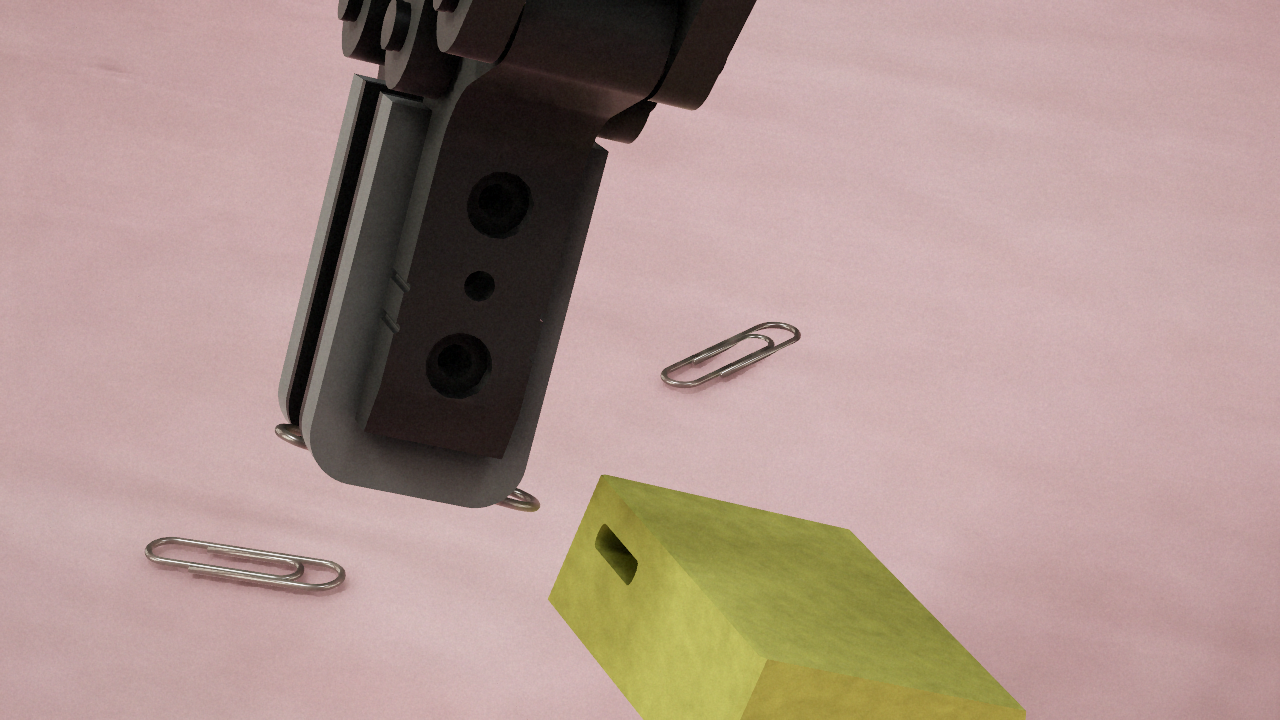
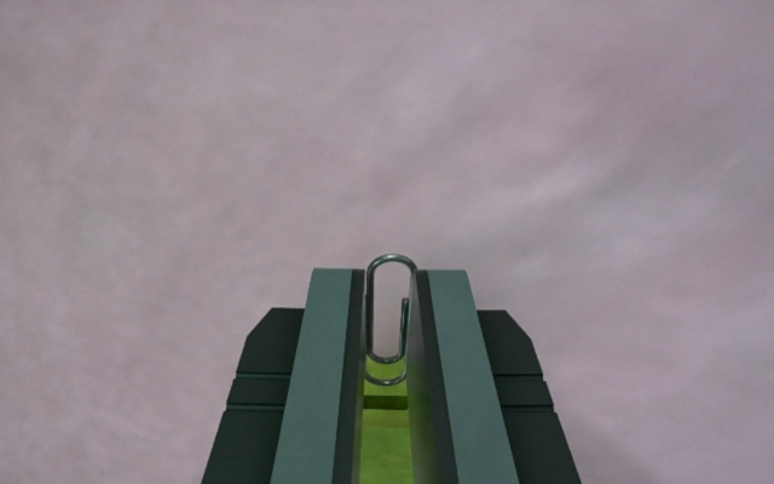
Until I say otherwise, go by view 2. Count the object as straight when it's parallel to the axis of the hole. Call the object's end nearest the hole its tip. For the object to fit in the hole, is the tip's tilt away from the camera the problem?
Yes
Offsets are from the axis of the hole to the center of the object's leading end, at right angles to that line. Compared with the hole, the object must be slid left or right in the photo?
Left
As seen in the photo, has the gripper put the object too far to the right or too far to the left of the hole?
It has put it too far to the right.
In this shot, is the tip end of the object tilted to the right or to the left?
It's tilted to the left.
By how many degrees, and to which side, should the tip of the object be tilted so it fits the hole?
12° to the right
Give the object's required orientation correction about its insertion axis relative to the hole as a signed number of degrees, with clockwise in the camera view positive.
9°
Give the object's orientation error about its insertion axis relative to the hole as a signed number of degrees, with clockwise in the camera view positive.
-9°
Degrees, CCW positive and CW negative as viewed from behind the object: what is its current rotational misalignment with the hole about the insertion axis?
9°
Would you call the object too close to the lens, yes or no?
Yes
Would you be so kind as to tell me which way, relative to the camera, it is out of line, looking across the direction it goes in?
Toward the camera
